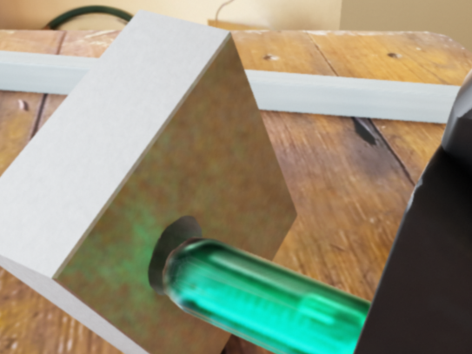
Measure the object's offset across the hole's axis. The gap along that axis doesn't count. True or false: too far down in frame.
True
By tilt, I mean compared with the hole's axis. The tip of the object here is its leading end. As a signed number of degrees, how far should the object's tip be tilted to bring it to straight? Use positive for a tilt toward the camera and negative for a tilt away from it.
-1.9°
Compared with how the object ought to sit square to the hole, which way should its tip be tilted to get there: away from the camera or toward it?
Away from the camera
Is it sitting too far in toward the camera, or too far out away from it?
Too far in toward the camera
